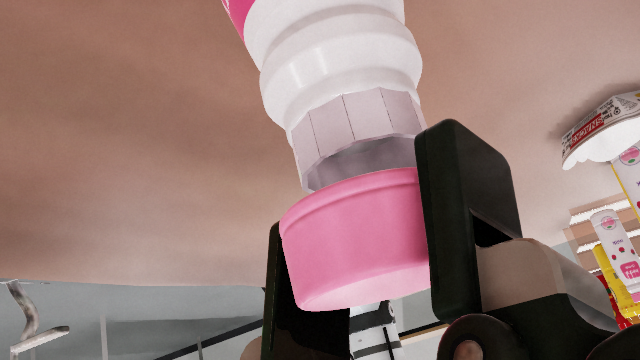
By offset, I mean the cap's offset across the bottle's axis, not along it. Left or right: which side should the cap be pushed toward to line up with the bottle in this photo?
right
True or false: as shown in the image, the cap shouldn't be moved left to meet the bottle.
True
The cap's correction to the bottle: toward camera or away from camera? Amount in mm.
Away from camera, 7.2 mm.
